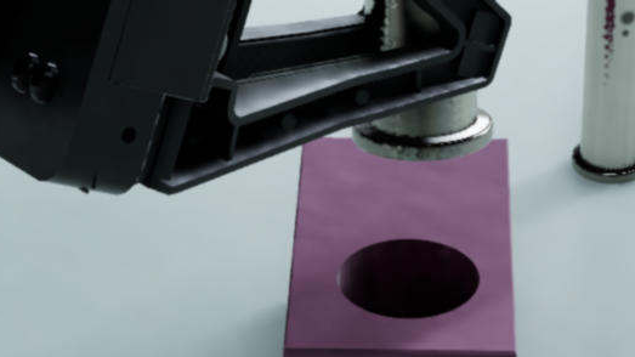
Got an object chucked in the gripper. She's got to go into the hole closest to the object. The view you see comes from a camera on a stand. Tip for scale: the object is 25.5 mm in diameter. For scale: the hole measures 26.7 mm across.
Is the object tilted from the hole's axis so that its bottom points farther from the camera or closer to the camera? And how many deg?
11 degrees closer
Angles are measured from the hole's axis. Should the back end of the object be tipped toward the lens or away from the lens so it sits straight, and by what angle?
Toward the lens, 11°
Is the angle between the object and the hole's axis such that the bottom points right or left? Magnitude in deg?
1 degree right
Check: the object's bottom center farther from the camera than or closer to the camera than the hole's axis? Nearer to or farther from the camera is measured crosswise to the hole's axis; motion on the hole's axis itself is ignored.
closer
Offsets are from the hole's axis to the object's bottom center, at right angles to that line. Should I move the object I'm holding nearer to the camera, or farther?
I should move it farther.
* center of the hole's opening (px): [408, 277]
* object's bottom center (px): [422, 137]
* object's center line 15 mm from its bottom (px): [421, 58]
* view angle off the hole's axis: 56 degrees
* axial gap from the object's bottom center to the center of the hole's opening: 32.2 mm
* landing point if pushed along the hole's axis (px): [421, 285]
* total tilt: 11 degrees
